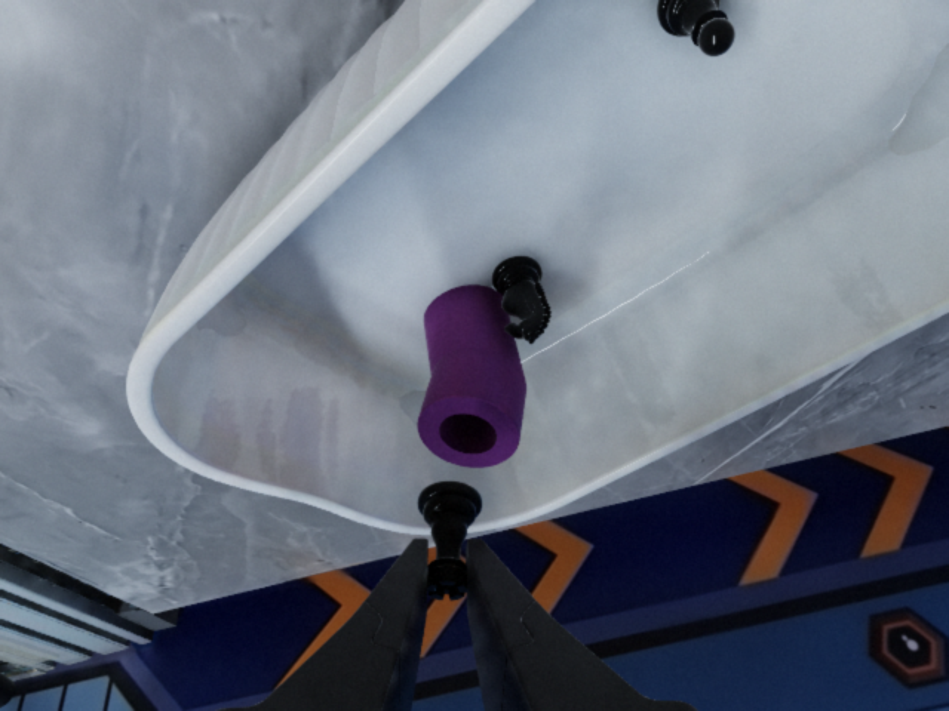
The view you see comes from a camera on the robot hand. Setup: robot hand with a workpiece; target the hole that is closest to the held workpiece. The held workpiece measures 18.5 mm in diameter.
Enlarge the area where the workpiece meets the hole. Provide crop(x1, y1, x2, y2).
crop(320, 320, 620, 620)
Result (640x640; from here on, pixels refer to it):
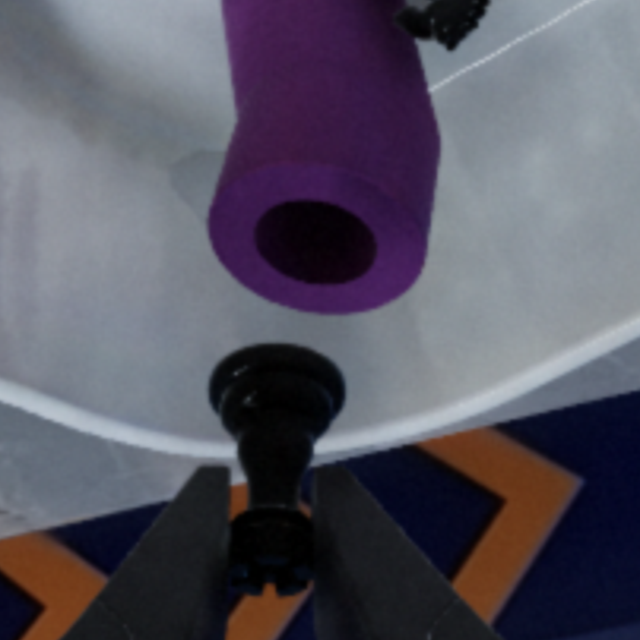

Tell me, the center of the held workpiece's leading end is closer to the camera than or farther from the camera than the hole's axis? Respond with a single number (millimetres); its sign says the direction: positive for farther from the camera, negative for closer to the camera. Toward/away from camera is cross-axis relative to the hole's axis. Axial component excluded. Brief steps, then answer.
Leading end at (277, 379), hole at (315, 243)
Gap along the axis ≈ 31.5 mm
Pushed straight in, it lands at (315, 212)
Its miss has a component of 30.7 px closer to the camera
Scale that way ≈ 4.38 px/mm
Offset = 30.7 / 4.38 = 7.0 mm
Final answer: -7.0

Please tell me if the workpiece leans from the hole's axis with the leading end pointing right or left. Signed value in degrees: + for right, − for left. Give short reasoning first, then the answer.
Leading end at (277, 379)
20 mm back along its center line: (272, 514)
If it were straight, that would be at (248, 510)
The difference has a component of 25.2 px right
At about 8.07 px/mm, that's 25.2 / 8.07 = 3.1 mm
Its tail end leans asin(3.1 / 20) = 9° that way, so its leading end points left
Final answer: -9
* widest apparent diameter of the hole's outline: 125 px
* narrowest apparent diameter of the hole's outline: 83 px
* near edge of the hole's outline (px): (324, 202)
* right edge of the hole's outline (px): (376, 257)
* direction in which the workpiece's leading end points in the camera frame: [0.00, -0.68, 0.73]
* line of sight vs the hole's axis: 48°
